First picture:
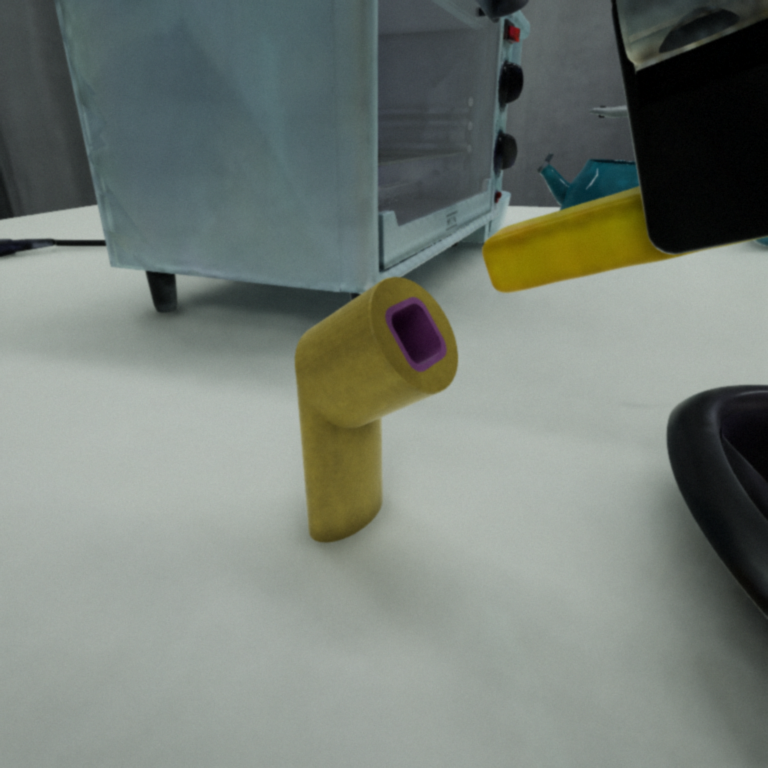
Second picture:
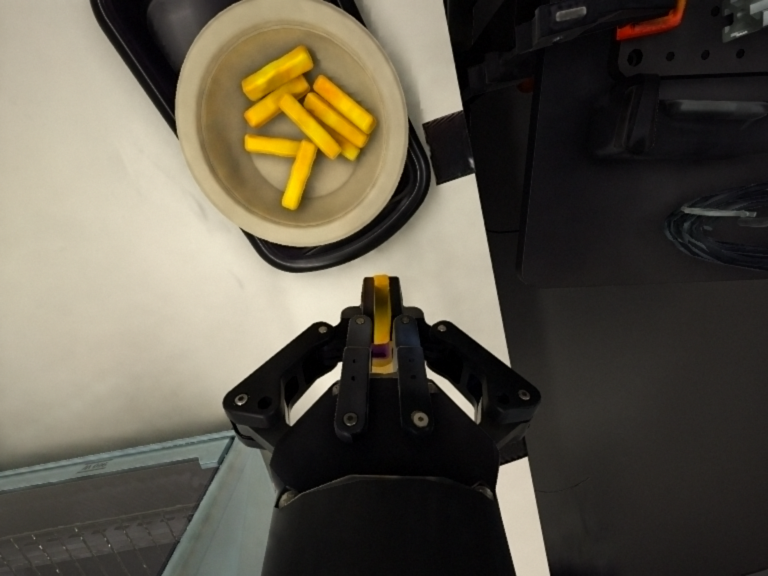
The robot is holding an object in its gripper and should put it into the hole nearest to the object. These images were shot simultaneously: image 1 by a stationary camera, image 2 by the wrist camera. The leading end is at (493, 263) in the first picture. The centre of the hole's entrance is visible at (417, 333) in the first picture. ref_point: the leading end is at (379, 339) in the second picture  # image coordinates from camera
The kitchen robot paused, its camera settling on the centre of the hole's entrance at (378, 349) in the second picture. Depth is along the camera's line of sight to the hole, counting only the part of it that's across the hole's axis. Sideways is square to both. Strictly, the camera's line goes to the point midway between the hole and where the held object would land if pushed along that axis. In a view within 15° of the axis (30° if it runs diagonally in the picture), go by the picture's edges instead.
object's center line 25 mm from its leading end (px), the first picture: (620, 230)
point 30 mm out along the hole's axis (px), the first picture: (523, 275)
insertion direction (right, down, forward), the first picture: [-0.68, 0.33, 0.66]
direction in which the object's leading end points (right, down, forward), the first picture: [-0.77, 0.09, 0.63]
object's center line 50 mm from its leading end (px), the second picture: (381, 282)
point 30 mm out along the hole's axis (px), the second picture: (379, 329)
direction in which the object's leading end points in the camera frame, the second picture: [-0.03, 0.79, 0.61]
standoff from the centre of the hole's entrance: 25.7 mm
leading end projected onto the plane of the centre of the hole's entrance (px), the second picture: (379, 355)
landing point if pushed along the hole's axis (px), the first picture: (406, 314)

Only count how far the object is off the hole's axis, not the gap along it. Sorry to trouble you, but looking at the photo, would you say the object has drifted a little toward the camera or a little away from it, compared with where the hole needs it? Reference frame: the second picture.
toward

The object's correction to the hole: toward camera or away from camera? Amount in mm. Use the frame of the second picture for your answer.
Away from camera, 5.1 mm.

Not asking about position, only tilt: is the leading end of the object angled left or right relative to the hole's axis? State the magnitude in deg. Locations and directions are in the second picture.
right, 1°

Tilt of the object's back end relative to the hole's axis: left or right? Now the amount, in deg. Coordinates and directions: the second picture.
left, 1°

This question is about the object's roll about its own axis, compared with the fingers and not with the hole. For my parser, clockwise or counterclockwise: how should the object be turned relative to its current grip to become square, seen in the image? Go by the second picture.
clockwise

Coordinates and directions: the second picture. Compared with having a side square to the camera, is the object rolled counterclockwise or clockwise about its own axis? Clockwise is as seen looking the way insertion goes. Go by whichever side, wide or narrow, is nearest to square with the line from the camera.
counterclockwise

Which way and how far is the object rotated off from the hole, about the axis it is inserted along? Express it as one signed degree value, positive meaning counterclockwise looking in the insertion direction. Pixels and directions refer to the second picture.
+7°

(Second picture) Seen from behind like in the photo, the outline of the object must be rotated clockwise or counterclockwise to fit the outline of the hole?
clockwise

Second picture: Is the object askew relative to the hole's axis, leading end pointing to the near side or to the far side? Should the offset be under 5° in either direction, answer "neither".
near side

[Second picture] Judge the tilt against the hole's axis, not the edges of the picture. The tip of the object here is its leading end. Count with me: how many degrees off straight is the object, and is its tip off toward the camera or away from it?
15 degrees, toward the camera.

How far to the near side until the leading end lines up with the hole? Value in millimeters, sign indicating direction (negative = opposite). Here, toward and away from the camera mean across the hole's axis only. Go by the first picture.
-0.4
